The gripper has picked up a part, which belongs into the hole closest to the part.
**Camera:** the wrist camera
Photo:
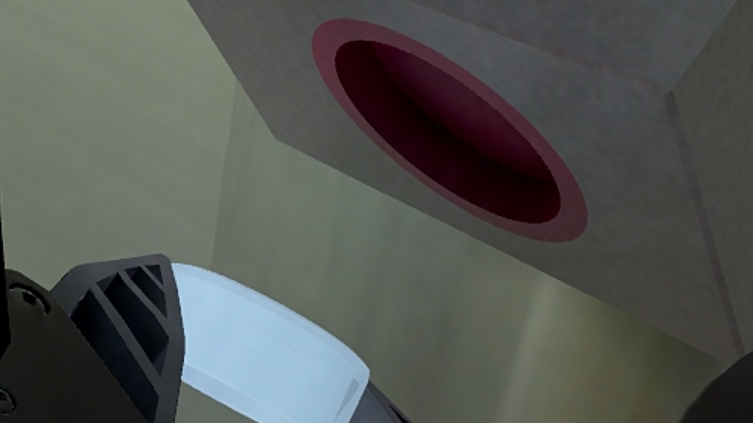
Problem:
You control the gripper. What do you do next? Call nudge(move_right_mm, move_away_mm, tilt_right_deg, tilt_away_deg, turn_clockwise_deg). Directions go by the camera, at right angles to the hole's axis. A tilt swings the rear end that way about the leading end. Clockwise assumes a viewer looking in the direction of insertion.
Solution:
nudge(3.4, -18.1, -10, -2, 0)
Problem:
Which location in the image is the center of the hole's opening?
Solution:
[443, 134]
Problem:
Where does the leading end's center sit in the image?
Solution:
[269, 315]
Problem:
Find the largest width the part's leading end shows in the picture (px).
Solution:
231 px
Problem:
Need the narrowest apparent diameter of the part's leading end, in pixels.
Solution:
33 px
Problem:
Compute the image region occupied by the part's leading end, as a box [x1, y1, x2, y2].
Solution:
[168, 258, 372, 371]
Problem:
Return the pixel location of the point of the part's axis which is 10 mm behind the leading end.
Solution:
[235, 380]
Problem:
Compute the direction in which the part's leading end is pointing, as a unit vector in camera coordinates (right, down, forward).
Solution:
[0.47, -0.84, 0.27]
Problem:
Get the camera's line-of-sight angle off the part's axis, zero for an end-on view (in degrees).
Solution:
82°
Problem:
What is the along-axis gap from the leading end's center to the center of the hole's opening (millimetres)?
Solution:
30.4 mm
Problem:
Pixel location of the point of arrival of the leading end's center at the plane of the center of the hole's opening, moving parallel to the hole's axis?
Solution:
[397, 153]
